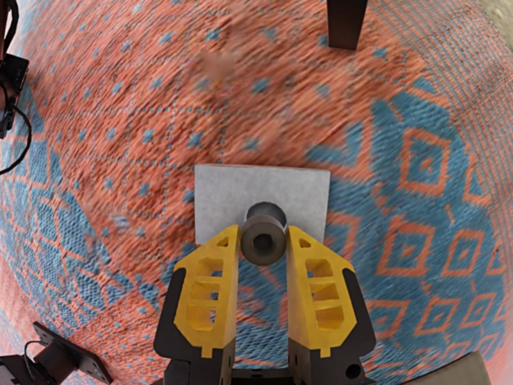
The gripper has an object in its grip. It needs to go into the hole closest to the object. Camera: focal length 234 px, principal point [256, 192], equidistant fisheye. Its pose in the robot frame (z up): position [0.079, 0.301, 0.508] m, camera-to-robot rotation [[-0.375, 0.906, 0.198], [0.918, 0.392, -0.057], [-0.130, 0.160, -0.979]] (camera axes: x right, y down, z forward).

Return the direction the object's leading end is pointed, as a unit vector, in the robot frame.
[0.12, -0.16, -0.98]
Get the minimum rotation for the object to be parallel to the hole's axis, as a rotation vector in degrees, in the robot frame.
[9, 7, 0]
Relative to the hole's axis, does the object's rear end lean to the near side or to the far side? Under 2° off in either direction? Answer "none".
near side
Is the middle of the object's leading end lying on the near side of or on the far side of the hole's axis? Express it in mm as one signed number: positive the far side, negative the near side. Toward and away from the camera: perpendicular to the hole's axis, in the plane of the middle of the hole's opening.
+2.9
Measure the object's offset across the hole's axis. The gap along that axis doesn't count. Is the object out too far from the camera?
Yes
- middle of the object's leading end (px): [261, 237]
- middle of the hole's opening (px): [265, 222]
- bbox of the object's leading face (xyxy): [238, 214, 284, 258]
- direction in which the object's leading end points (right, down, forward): [-0.06, -0.11, 0.99]
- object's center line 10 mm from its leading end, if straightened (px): [259, 244]
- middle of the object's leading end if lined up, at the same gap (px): [262, 232]
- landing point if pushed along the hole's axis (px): [264, 227]
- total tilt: 12°
